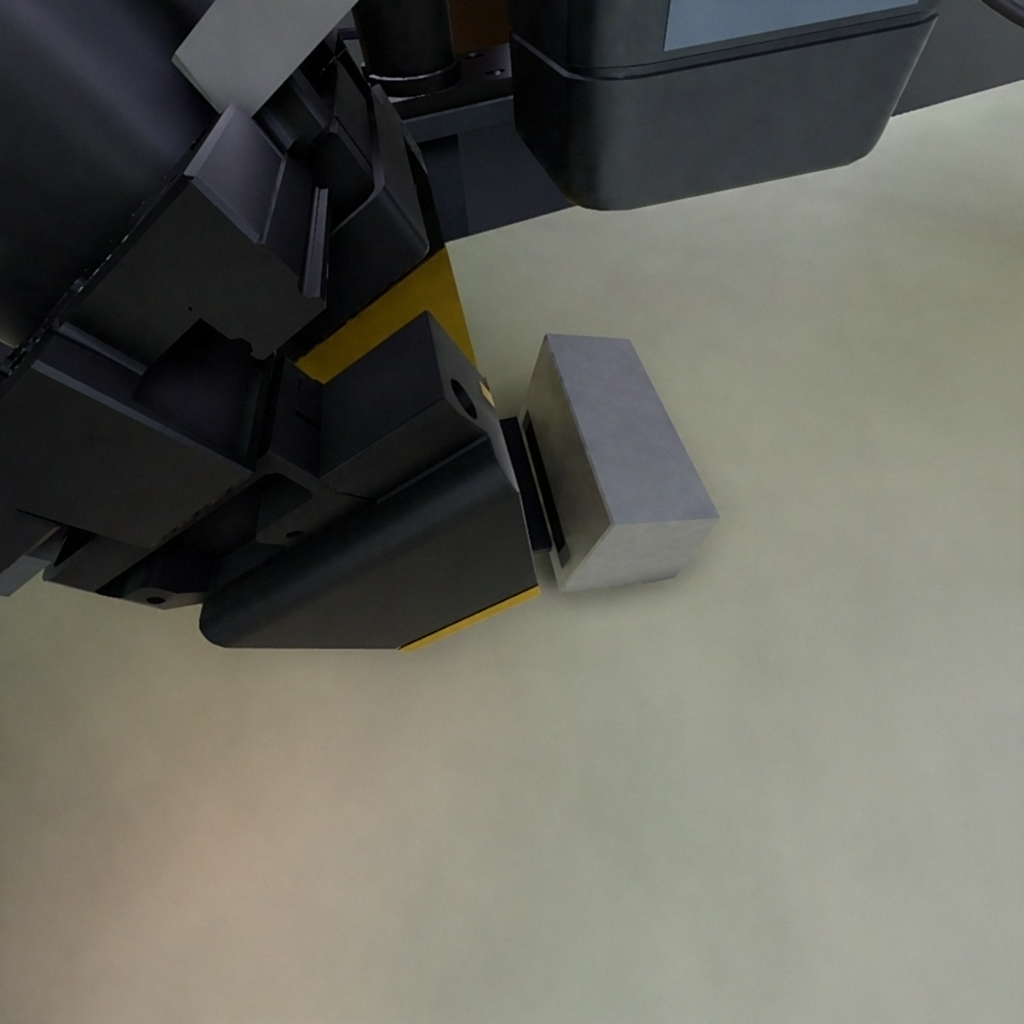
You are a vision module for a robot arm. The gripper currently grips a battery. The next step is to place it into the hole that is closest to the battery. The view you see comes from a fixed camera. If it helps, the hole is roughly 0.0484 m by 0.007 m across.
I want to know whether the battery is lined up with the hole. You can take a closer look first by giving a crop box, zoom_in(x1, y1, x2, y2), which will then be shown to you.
zoom_in(420, 390, 650, 620)
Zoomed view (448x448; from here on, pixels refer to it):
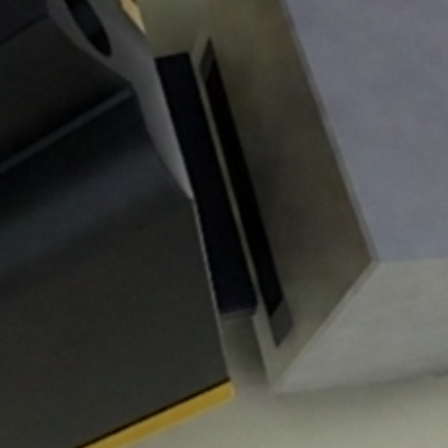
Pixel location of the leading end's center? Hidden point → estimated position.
(222, 176)
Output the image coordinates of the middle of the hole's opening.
(240, 179)
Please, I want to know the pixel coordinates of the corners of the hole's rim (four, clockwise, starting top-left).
(214, 57), (283, 298), (269, 319), (205, 84)
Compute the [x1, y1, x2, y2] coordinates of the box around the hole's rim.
[205, 57, 283, 319]
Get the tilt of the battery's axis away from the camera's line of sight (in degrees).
83
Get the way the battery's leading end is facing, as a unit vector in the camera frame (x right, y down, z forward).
[0.98, -0.21, 0.06]
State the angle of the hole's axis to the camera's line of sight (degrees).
69
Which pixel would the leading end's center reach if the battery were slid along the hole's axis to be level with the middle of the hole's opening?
(238, 176)
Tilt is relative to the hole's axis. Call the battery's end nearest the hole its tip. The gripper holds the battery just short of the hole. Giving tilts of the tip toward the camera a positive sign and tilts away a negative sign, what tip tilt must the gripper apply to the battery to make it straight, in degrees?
-12°
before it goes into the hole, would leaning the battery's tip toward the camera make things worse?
yes
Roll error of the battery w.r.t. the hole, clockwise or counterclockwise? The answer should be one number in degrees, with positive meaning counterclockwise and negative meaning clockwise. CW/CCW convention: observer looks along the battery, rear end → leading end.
-7
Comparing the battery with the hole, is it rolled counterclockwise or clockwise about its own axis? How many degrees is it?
7 degrees clockwise
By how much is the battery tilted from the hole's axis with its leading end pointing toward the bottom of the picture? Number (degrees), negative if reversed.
-10
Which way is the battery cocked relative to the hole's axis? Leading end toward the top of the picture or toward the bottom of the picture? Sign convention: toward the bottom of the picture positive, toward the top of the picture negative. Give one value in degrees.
-10
